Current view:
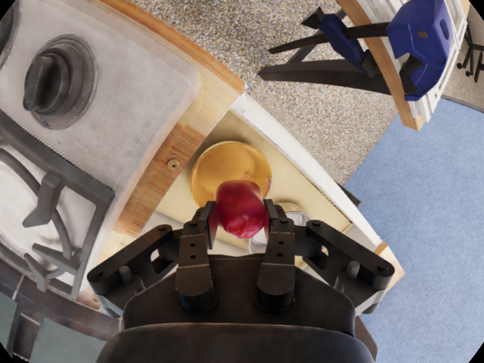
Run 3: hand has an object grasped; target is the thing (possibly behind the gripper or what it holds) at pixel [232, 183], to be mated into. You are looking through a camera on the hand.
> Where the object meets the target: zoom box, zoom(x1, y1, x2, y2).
zoom(150, 110, 300, 260)
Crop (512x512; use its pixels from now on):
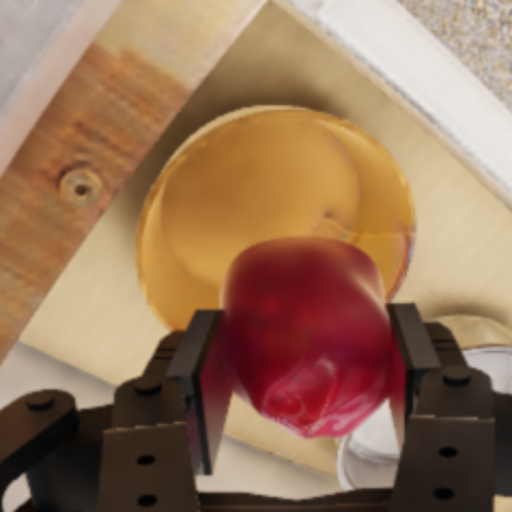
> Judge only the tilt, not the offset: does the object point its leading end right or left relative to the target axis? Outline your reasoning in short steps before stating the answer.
Leading end at x=300, y=302
30 mm back along its center line: x=318, y=376
If it were straight, that would be at x=332, y=376
The difference has a component of 13.4 px left
At about 4.61 px/mm, that's 13.4 / 4.61 = 2.9 mm
Its tail end leans asin(2.9 / 30) = 6° that way, so its leading end points right
Answer: right
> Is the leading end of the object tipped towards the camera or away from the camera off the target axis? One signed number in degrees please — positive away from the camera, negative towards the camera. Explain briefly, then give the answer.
Leading end at x=300, y=302
30 mm back along its center line: x=318, y=376
If it were straight, that would be at x=332, y=376
The difference has a component of 4.7 px towards the camera
At about 3.41 px/mm, that's 4.7 / 3.41 = 1.4 mm
Its tail end leans asin(1.4 / 30) = 3° that way, so its leading end points away from the camera
Answer: 3
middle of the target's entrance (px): x=280, y=250
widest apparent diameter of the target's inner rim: 274 px
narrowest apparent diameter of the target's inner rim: 235 px
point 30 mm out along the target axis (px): x=306, y=307
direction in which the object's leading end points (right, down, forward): [-0.15, -0.46, 0.88]
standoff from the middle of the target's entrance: 26.0 mm
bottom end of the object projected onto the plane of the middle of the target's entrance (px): x=278, y=254
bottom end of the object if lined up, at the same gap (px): x=302, y=298
